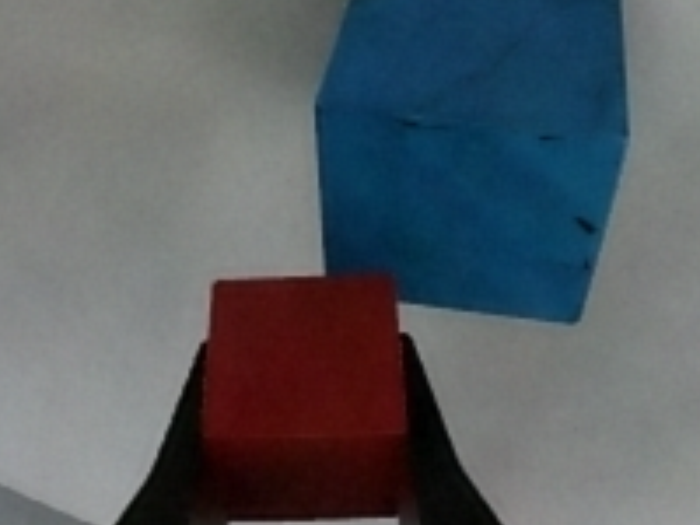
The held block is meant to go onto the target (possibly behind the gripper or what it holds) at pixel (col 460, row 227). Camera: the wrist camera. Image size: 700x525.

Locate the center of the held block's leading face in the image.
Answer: (307, 329)
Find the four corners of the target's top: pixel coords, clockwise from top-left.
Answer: (310, 101), (632, 138), (580, 329), (323, 295)
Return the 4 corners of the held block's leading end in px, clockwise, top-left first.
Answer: (211, 277), (394, 269), (390, 373), (231, 379)
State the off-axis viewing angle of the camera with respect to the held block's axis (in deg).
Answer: 54.7°
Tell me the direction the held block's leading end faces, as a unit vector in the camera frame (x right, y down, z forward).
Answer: [0.00, -0.68, 0.73]
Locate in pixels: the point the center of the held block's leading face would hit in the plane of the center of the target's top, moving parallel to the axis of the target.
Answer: (331, 241)
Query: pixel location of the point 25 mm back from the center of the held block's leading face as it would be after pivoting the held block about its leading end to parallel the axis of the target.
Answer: (270, 459)
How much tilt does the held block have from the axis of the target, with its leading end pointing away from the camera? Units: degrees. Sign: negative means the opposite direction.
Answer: 2.1
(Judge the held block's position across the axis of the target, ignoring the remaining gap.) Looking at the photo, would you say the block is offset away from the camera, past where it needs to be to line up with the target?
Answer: Yes
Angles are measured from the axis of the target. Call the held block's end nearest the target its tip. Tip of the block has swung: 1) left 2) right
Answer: 1
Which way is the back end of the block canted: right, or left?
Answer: It's canted right.
